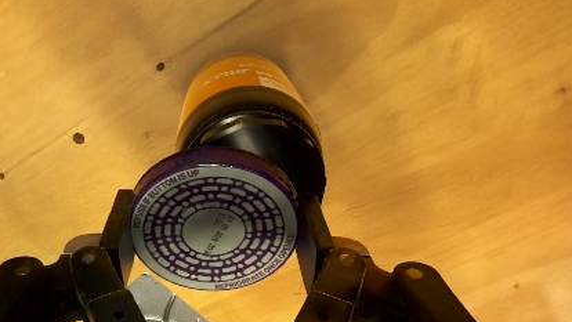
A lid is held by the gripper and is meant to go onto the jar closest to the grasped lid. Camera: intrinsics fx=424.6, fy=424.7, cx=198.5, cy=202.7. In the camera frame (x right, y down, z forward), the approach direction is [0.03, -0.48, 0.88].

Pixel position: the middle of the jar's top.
(252,192)

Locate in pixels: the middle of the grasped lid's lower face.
(213,218)

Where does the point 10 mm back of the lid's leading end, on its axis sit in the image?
(213,235)

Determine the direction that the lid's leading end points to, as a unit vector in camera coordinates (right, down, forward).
[0.02, -0.62, 0.79]

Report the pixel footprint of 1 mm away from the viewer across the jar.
2.2

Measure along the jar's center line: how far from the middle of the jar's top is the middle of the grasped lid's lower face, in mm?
11 mm

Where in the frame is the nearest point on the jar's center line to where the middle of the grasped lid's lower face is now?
(255,205)

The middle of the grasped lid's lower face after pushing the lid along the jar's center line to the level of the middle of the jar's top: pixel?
(213,204)

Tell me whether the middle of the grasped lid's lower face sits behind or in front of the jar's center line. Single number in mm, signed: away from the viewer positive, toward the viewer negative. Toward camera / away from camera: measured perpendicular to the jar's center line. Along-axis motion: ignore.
5

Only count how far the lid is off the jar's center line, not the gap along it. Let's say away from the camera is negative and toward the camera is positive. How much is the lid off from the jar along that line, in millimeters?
-5 mm

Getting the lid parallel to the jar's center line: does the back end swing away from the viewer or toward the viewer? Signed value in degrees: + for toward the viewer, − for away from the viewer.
9.7

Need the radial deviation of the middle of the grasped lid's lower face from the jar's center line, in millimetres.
17
